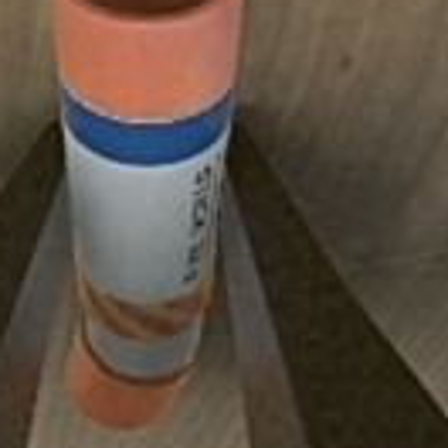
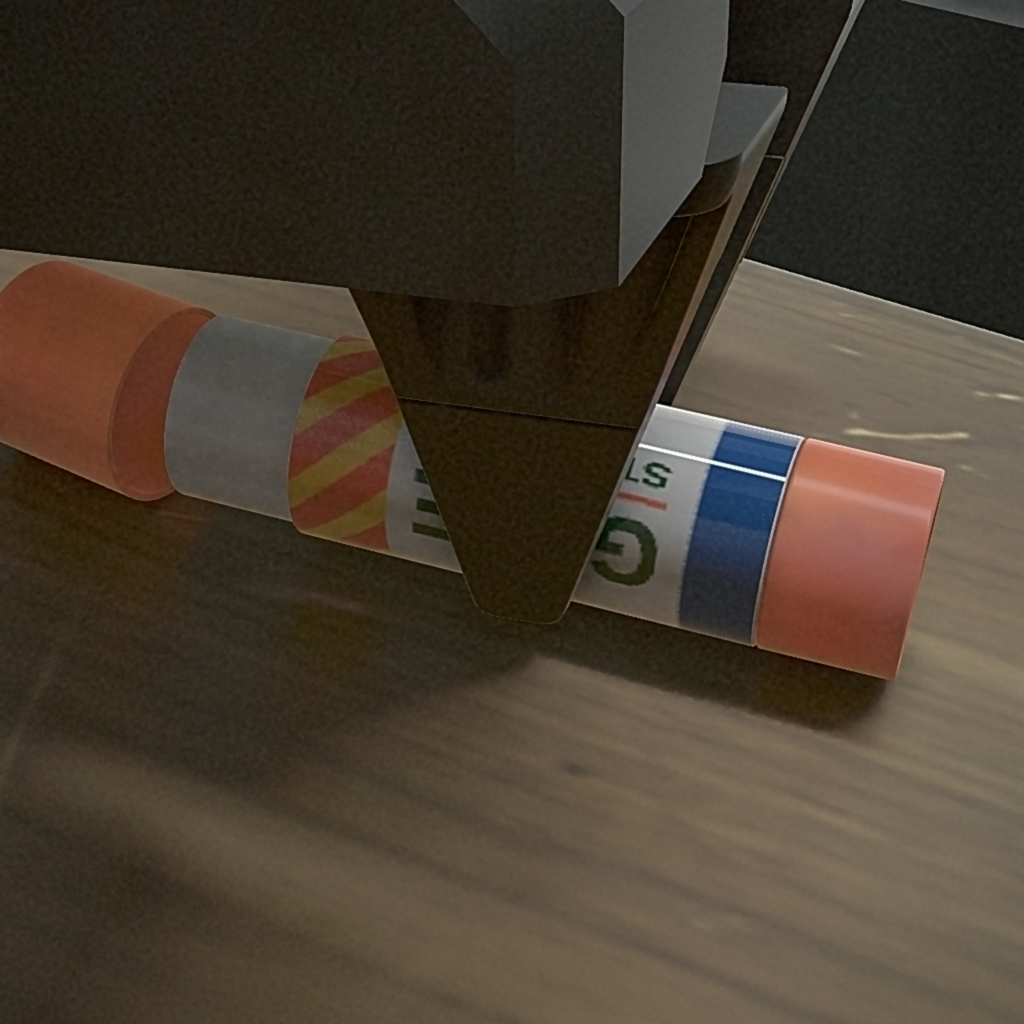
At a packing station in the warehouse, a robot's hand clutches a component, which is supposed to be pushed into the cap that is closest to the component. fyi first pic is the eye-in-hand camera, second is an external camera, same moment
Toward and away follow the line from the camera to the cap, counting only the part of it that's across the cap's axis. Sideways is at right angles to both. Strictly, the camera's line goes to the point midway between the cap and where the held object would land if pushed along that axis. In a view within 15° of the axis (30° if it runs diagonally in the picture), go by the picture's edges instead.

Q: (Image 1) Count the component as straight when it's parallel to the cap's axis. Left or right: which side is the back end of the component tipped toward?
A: Left
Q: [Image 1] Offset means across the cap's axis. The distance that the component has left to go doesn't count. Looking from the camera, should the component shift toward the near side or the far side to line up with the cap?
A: Far side
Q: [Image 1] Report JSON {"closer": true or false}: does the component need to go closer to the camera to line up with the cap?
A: {"closer": false}
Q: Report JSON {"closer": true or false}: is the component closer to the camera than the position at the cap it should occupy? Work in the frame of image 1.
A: {"closer": true}
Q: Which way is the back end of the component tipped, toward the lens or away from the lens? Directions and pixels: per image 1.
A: Toward the lens
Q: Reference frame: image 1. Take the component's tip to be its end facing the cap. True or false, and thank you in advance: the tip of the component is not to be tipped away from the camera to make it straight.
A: True
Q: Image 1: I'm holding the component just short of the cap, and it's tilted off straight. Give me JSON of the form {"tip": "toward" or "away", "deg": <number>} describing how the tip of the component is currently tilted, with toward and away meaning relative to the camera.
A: {"tip": "away", "deg": 5}
